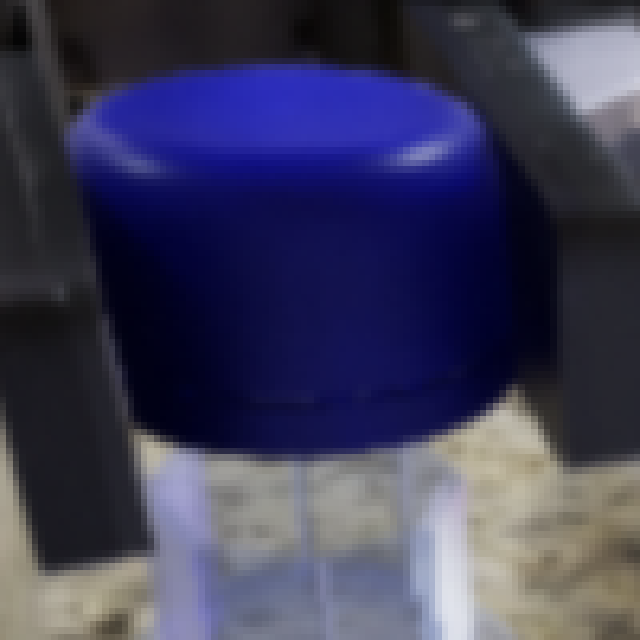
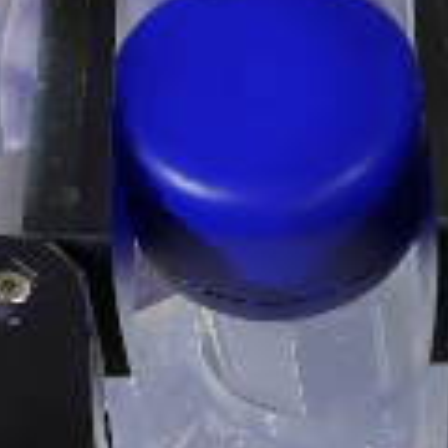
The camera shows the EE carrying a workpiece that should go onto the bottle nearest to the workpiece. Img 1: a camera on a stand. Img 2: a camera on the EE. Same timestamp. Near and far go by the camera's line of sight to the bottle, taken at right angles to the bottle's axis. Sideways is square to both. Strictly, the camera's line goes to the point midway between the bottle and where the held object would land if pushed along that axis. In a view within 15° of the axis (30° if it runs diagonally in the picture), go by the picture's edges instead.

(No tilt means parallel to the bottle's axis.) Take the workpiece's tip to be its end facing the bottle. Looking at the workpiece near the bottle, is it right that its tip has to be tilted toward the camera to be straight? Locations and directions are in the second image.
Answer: Yes
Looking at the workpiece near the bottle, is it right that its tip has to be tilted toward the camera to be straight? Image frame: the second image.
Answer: Yes
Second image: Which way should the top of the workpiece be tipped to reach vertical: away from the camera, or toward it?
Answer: away
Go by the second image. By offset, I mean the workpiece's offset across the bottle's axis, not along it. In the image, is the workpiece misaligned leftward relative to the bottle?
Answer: Yes
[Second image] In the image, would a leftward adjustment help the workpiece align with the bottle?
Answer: No
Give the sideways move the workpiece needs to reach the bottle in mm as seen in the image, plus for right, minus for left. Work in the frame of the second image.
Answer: +1.7 mm
